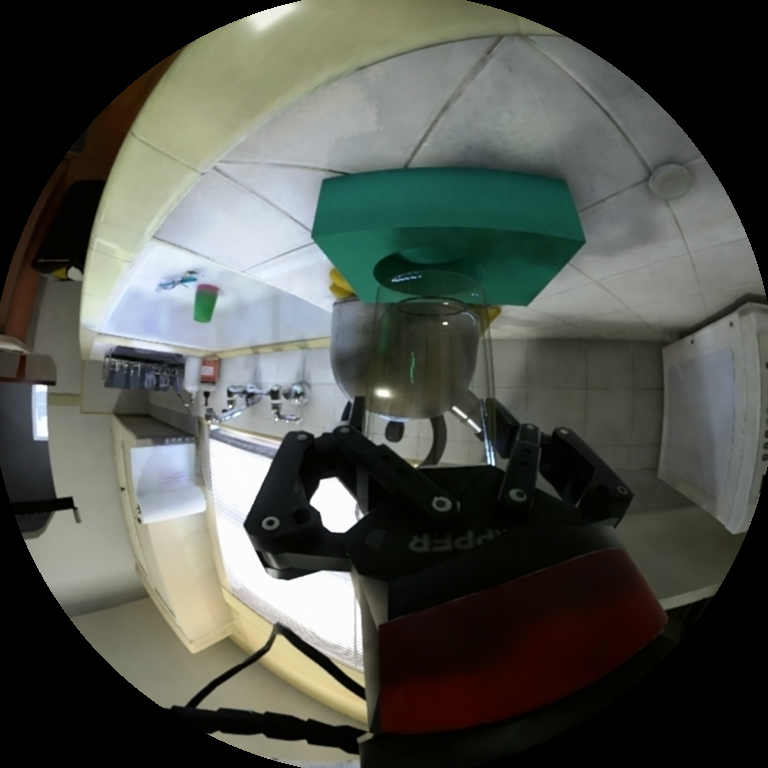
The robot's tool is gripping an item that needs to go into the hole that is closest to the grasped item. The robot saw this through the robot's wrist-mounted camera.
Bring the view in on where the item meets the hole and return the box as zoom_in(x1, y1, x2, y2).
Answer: zoom_in(280, 160, 660, 540)
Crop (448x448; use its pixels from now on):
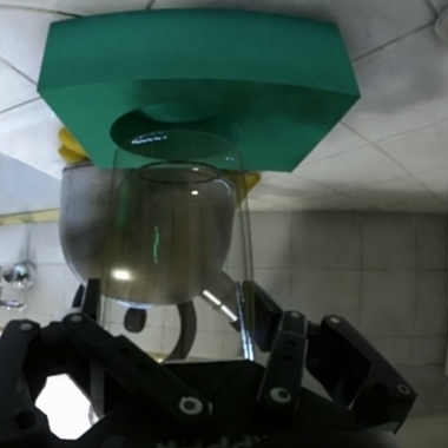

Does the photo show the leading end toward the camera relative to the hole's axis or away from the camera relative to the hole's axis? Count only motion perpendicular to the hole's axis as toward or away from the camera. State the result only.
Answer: Toward

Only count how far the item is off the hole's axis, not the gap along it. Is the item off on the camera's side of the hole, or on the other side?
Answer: the camera's side

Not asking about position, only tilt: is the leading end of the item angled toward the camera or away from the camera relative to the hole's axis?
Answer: Toward

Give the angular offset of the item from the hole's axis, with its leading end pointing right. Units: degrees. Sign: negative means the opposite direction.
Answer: -1

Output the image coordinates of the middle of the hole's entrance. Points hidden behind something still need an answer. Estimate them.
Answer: (176, 137)

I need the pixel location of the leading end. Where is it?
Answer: (177, 150)

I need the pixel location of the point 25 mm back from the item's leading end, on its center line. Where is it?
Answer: (178, 198)

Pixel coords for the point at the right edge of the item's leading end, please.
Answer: (236, 151)

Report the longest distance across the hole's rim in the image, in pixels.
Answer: 133

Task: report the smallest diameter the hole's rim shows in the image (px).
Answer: 58

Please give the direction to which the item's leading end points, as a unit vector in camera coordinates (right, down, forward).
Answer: [0.02, -1.00, -0.03]

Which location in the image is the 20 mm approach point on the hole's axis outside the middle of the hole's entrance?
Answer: (176, 171)

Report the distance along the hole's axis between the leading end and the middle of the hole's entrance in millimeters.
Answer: 11.1 mm

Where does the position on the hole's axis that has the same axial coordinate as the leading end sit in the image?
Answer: (176, 155)

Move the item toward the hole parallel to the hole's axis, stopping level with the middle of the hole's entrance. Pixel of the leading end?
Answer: (177, 131)
